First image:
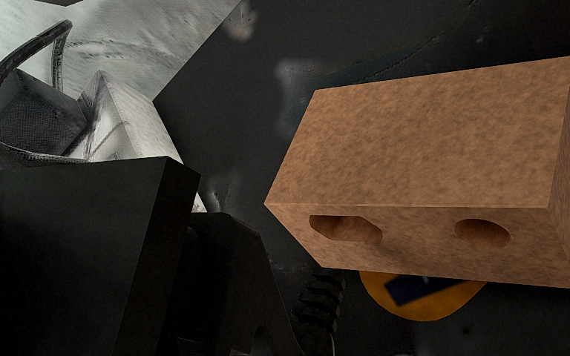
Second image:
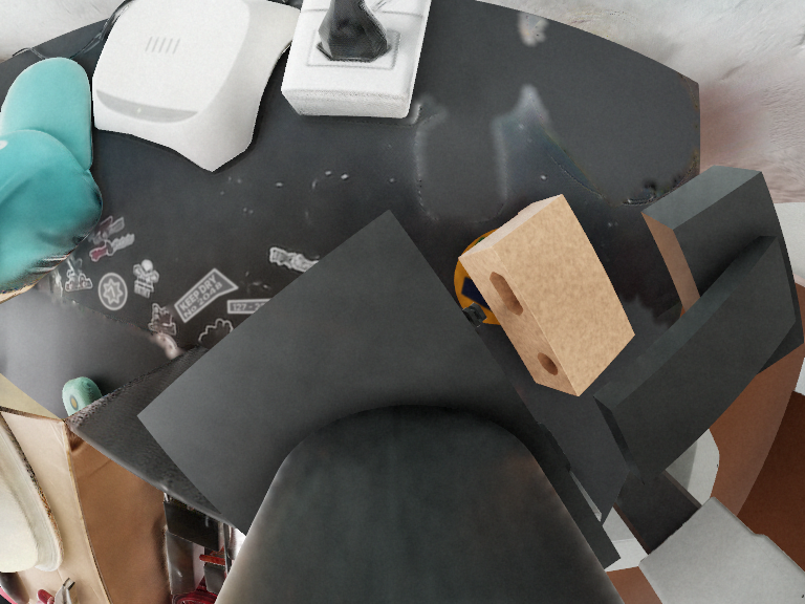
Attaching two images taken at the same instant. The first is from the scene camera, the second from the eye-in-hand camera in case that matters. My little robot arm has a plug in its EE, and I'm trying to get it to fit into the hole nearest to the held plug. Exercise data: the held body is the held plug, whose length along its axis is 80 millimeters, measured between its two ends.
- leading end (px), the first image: (329,276)
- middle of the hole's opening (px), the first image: (345,228)
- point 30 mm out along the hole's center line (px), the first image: (313,315)
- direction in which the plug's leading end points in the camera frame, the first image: [0.35, -0.80, 0.49]
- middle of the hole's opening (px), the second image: (506,294)
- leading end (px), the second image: (479,311)
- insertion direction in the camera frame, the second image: [0.79, -0.58, 0.19]
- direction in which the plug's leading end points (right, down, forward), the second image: [0.79, -0.58, 0.20]
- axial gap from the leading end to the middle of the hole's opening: 15.8 mm
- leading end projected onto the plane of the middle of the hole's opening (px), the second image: (502,292)
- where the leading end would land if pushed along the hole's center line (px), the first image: (345,232)
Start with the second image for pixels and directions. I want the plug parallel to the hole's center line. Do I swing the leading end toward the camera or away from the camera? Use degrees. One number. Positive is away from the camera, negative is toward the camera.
0
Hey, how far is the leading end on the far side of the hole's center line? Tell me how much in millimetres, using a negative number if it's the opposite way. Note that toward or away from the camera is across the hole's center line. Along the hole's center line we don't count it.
2.0
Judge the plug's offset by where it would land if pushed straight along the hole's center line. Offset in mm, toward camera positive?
-2.0 mm
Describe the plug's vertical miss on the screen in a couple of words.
Too far up
